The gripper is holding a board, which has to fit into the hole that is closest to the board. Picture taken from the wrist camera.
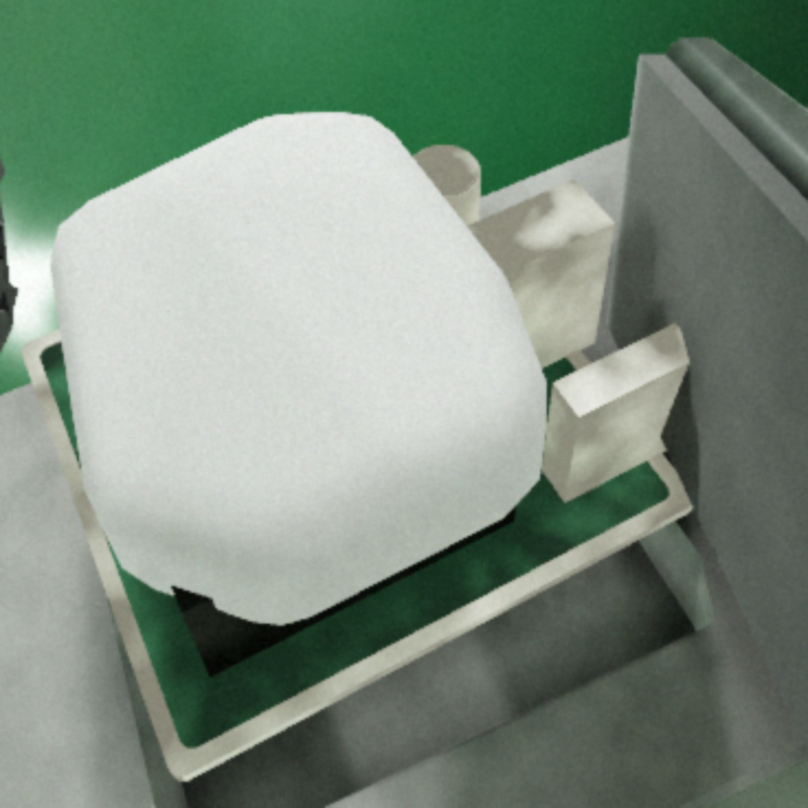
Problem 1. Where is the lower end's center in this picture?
(340, 424)

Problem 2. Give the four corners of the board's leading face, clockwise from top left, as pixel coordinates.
(24, 357), (450, 176), (713, 503), (178, 790)

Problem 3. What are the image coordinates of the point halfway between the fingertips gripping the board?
(311, 191)

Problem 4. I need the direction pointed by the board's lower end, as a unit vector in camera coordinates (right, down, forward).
[0.09, 0.68, 0.73]

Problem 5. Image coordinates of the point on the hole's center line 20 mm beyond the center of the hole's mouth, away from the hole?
(314, 369)

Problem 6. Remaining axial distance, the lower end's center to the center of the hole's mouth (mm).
8.6 mm

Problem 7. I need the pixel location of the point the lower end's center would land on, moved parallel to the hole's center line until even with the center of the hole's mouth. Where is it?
(358, 480)

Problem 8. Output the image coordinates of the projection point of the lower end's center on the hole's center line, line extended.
(343, 456)

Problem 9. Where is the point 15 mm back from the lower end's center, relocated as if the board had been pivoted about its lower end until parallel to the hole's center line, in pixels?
(302, 306)

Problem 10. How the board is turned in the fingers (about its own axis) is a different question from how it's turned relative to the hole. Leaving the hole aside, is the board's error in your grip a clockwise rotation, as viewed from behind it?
No

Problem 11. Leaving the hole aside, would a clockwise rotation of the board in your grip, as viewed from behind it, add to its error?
No

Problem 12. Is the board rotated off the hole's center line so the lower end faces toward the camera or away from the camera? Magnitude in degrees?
Away, 5°

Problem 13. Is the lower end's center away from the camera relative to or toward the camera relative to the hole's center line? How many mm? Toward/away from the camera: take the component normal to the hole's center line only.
Away, 2.9 mm

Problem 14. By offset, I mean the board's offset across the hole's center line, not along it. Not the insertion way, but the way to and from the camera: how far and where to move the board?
2.9 mm closer to the camera

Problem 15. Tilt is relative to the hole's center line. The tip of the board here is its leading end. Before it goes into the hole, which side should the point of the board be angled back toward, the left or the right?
It should be angled back toward the right.

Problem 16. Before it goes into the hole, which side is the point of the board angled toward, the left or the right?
It's angled toward the left.

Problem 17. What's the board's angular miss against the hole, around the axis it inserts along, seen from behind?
5 degrees counterclockwise

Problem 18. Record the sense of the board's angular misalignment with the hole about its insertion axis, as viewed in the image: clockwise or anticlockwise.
anticlockwise
